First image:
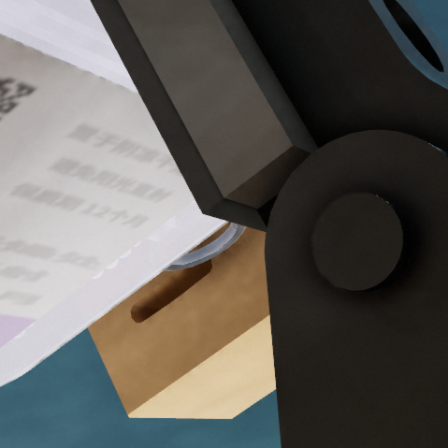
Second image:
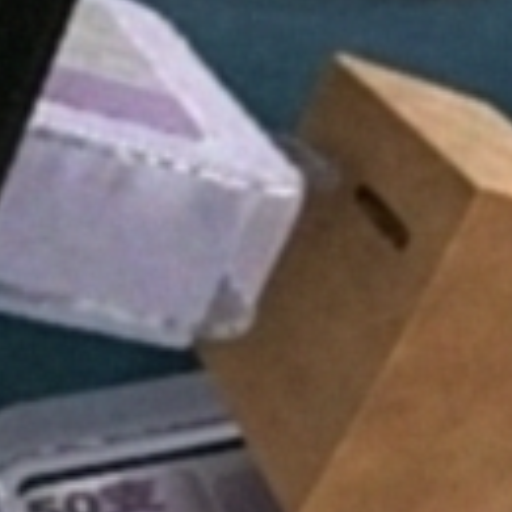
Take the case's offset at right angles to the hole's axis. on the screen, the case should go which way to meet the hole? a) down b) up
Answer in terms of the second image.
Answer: a

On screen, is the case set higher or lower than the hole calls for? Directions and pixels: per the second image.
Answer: higher

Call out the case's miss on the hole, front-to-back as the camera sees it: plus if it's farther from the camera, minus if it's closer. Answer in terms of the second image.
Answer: +9.5 mm

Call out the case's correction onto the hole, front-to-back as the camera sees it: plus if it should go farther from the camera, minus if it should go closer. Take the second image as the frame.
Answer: -9.5 mm
